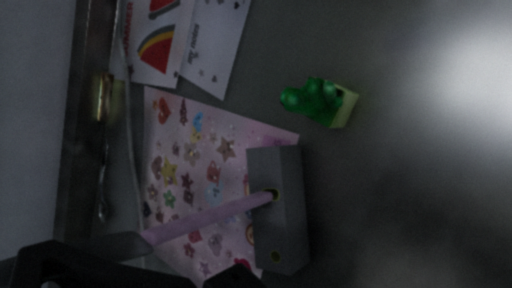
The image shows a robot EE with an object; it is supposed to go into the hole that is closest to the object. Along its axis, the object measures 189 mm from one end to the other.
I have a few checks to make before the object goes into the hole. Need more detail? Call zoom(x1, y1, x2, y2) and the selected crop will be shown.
zoom(210, 150, 310, 250)
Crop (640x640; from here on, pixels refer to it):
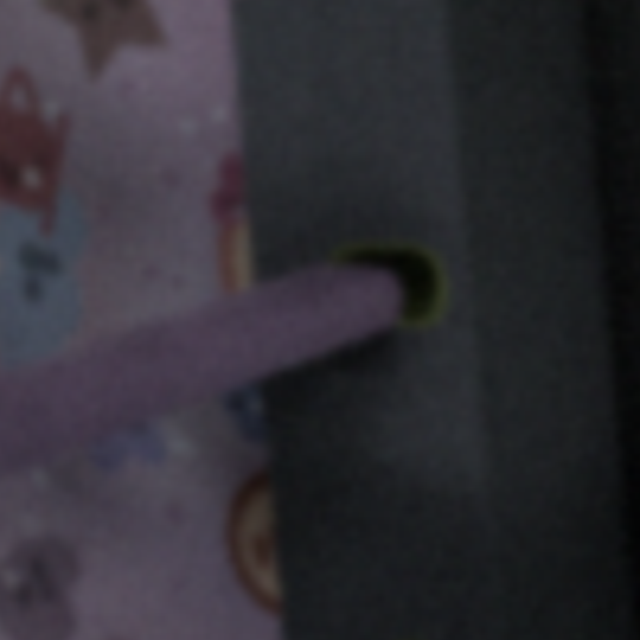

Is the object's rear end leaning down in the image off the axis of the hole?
Yes
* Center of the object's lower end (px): (365, 291)
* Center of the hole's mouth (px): (385, 284)
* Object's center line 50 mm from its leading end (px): (80, 391)
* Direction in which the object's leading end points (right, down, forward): [0.63, -0.09, 0.77]
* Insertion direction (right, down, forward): [0.61, -0.05, 0.79]
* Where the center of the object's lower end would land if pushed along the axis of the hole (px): (374, 289)
